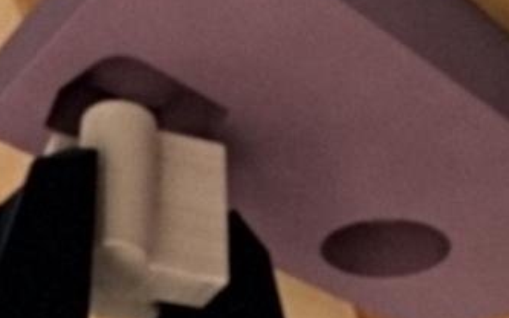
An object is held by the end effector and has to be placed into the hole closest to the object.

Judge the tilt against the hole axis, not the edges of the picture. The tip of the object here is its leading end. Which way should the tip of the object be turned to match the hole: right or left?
Right
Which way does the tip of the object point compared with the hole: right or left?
Left
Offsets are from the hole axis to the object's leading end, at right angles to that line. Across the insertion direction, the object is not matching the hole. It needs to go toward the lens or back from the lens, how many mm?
Back from the lens, 1.6 mm.
